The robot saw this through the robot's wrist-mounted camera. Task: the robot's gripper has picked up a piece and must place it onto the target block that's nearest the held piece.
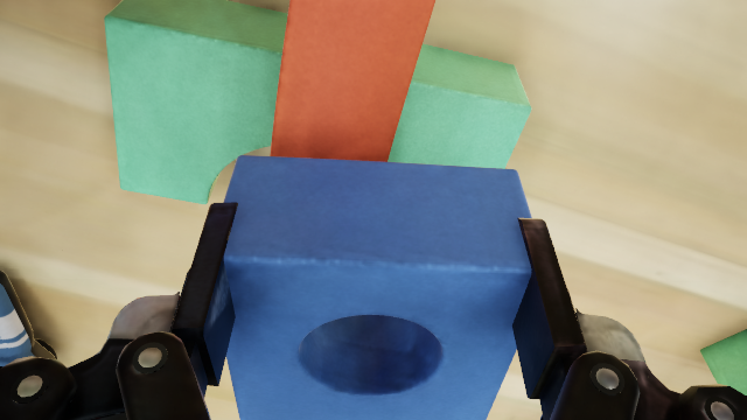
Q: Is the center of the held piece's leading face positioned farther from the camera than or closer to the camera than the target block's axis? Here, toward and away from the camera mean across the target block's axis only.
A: Farther
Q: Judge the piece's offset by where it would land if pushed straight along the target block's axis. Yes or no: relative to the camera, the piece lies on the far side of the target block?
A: Yes
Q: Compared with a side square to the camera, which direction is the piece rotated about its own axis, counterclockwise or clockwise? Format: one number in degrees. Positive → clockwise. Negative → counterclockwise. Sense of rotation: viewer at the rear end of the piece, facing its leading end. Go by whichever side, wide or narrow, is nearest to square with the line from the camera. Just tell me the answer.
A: +3
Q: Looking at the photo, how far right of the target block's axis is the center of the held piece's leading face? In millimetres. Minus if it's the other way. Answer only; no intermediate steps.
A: +17
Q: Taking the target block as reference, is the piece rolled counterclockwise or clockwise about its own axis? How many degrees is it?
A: Counterclockwise, 8°
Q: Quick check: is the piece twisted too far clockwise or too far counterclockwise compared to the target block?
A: counterclockwise
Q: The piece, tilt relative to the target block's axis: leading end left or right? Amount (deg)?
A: Left, 1°
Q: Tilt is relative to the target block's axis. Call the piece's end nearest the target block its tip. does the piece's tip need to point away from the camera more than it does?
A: yes
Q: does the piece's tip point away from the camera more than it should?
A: no
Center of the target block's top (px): (324, 188)
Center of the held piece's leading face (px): (371, 254)
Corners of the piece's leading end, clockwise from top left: (236, 152), (519, 166), (468, 329), (258, 321)
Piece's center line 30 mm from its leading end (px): (370, 336)
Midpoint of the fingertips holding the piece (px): (378, 213)
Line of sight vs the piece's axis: 47°
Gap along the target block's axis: 17 mm
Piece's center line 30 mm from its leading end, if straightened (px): (368, 331)
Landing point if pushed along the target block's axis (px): (372, 219)
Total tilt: 4°
